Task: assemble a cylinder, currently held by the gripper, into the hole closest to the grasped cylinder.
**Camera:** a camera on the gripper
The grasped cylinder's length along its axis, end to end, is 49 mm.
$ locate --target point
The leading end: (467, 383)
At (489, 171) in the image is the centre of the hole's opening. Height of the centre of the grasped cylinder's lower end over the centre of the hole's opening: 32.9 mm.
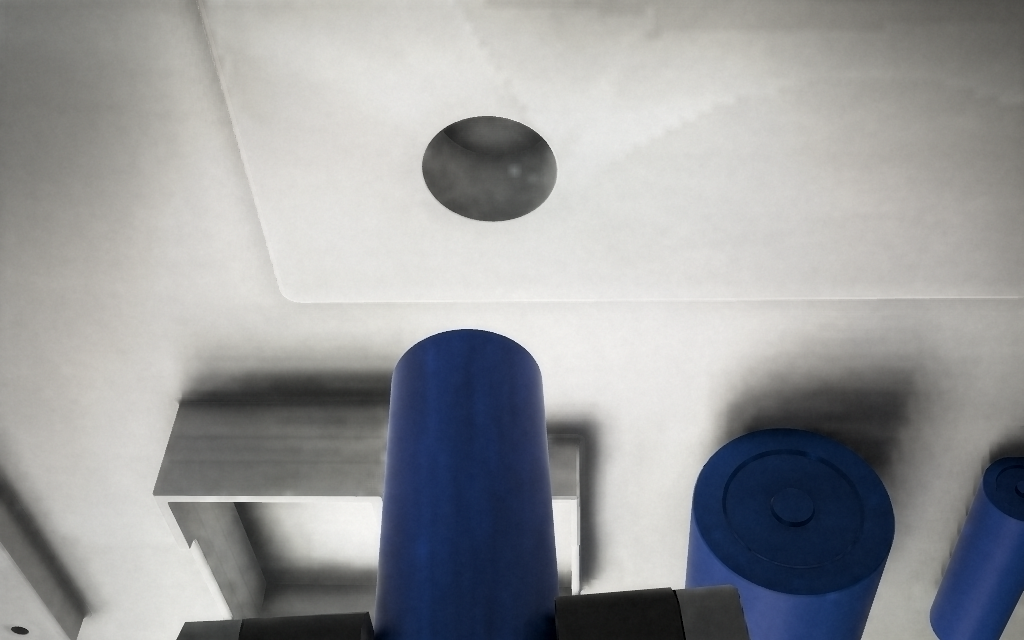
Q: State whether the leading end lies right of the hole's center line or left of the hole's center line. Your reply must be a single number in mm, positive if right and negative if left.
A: -1
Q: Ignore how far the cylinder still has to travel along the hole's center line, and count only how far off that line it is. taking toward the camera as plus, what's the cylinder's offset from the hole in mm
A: -2 mm
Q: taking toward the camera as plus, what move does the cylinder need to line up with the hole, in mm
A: +2 mm
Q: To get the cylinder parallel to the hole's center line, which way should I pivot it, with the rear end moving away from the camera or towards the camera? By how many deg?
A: away, 8°
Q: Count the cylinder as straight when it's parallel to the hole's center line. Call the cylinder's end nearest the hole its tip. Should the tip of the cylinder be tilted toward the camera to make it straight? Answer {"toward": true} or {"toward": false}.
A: {"toward": true}
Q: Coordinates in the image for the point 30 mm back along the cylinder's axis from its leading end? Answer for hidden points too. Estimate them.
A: (468, 620)
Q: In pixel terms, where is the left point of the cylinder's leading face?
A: (391, 380)
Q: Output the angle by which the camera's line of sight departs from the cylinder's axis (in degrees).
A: 43°
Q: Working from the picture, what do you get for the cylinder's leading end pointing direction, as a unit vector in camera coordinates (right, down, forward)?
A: [-0.03, -0.64, 0.77]
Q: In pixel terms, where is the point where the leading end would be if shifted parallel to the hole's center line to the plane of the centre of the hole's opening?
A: (484, 183)
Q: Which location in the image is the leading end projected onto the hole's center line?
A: (473, 371)
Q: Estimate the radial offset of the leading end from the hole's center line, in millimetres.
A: 2 mm
